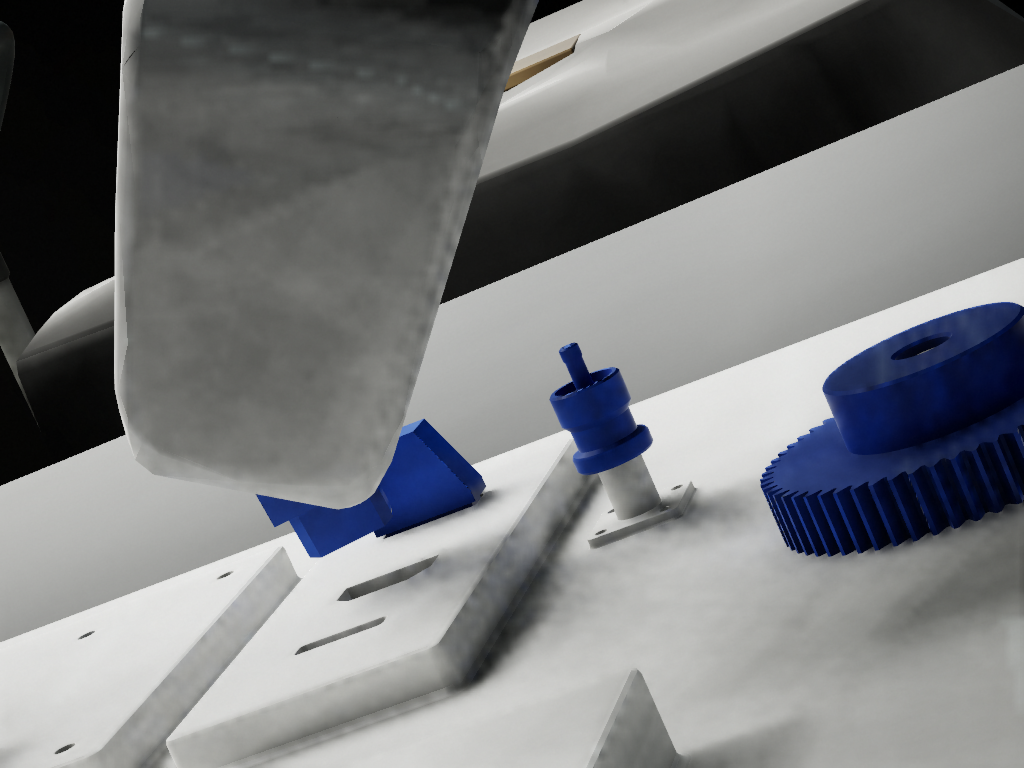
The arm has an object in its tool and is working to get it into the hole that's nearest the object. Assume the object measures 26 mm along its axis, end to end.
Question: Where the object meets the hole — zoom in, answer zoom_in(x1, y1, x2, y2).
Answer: zoom_in(250, 420, 500, 670)
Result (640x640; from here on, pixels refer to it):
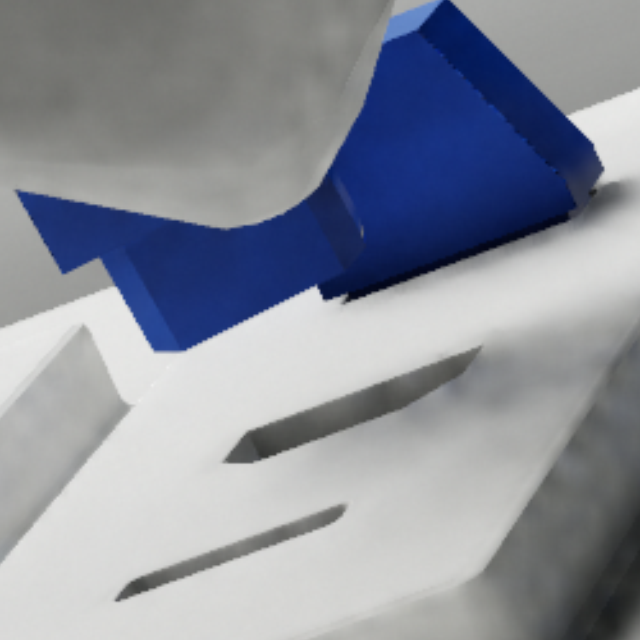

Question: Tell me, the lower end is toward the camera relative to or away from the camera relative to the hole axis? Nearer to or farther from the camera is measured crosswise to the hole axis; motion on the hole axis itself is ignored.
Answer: away

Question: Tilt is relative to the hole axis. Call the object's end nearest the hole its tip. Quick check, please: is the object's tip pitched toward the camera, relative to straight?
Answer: No

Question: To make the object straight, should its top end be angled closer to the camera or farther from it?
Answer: It should be angled farther from the camera.
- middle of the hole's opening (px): (350, 407)
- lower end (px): (257, 287)
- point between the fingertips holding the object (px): (154, 58)
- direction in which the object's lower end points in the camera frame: [0.42, 0.81, 0.41]
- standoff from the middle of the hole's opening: 9 mm
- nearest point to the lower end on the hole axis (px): (296, 289)
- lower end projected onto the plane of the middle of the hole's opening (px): (310, 403)
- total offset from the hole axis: 7 mm
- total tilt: 15°
